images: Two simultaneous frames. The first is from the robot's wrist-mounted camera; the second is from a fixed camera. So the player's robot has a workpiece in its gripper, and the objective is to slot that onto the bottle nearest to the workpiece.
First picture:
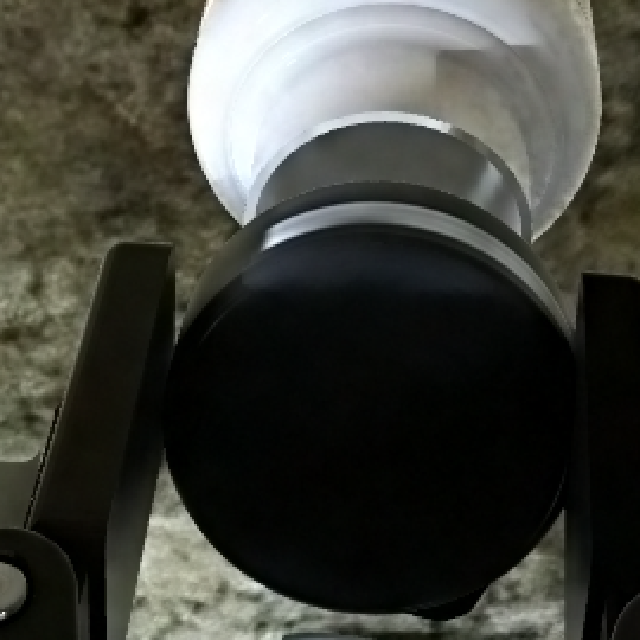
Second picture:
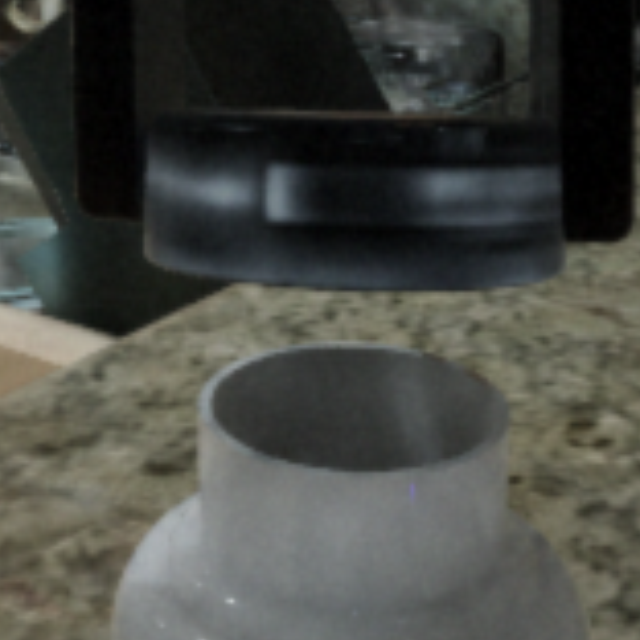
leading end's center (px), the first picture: (377, 362)
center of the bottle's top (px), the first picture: (387, 233)
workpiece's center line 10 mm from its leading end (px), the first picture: (374, 415)
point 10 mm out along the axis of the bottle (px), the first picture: (384, 293)
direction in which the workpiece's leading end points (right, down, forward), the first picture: [0.01, -0.24, 0.97]
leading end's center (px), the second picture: (351, 261)
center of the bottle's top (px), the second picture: (353, 402)
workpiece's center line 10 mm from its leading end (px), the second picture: (354, 158)
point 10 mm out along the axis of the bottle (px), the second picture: (355, 310)
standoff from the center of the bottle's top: 16.4 mm
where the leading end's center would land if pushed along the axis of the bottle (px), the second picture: (348, 418)
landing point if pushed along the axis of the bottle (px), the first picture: (383, 260)
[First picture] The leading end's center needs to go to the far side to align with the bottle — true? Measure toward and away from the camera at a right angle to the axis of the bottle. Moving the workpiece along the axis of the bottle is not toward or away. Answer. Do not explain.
no
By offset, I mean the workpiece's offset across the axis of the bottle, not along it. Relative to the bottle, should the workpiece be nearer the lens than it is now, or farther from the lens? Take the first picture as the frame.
Nearer
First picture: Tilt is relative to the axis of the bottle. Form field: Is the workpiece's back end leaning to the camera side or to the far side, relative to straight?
The back end leans 12° to the camera side.
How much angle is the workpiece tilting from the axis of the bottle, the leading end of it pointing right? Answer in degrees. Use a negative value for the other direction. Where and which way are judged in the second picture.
0
